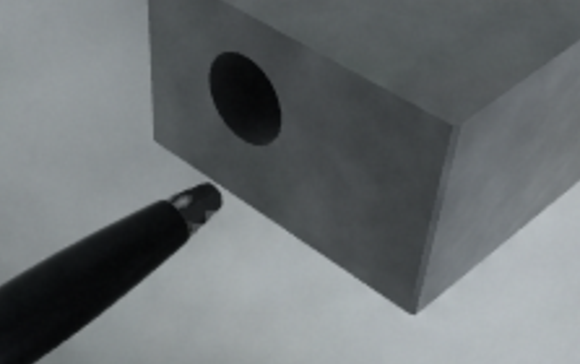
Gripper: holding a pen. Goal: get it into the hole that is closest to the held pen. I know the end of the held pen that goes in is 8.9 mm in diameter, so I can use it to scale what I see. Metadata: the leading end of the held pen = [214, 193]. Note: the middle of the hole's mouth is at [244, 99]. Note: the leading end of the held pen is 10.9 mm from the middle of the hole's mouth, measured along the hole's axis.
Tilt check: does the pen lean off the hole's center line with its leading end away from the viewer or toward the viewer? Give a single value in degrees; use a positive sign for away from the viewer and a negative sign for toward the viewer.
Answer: -1
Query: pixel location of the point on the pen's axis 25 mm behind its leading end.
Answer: [45, 305]
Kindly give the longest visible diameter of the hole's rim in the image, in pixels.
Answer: 102 px
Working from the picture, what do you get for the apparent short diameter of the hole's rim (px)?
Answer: 60 px
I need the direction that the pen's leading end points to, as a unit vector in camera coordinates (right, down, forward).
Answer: [0.74, -0.52, 0.42]
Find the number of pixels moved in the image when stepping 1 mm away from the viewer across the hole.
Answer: 4.9
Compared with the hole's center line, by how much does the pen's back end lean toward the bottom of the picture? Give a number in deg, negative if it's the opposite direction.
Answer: 0
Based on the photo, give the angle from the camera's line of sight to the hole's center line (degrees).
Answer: 54°
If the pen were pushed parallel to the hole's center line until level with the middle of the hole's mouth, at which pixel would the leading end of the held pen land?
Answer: [279, 152]
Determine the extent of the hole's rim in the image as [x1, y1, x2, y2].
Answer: [209, 51, 281, 145]
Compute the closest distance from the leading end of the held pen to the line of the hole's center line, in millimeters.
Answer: 7.6 mm
